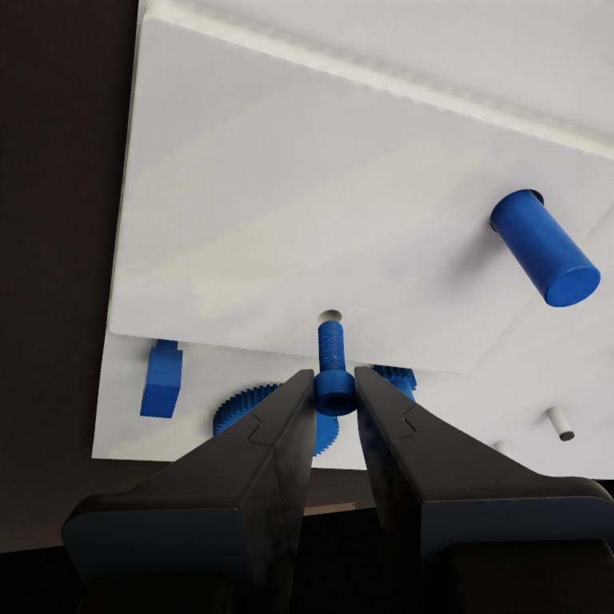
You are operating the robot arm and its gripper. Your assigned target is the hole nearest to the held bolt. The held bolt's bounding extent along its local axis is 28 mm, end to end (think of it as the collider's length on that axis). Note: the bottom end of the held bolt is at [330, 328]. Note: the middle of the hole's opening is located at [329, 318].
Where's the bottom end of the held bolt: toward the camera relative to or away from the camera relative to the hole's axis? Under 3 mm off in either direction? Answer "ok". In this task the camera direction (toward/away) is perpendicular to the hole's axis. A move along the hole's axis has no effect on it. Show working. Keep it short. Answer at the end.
Leading end at [330, 328], hole at [329, 318]
Gap along the axis ≈ 21.6 mm
Pushed straight in, it lands at [320, 283]
Its miss has a component of 36.6 px toward the camera
Scale that way ≈ 1.96 px/mm
Offset = 36.6 / 1.96 = 18.7 mm
Final answer: Toward
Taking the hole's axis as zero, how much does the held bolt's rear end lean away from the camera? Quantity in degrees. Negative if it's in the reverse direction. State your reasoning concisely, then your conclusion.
If it were straight, the held bolt would be seen about 49° from end-on
It's seen about 49° from end-on
Its rear end leans 49 - 49 = 0°
Final answer: 0
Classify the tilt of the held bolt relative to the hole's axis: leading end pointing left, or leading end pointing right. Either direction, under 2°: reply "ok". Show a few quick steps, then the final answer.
Leading end at [330, 328]
20 mm back along its center line: [334, 381]
If it were straight, that would be at [342, 379]
The difference has a component of 8.3 px left
At about 3.49 px/mm, that's 8.3 / 3.49 = 2.4 mm
Its rear end leans asin(2.4 / 20) = 7° that way, so its leading end points right
Final answer: Right
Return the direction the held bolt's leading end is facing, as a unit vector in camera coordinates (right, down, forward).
[-0.02, -0.72, 0.69]
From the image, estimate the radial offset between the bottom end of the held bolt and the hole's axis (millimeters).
18.6 mm
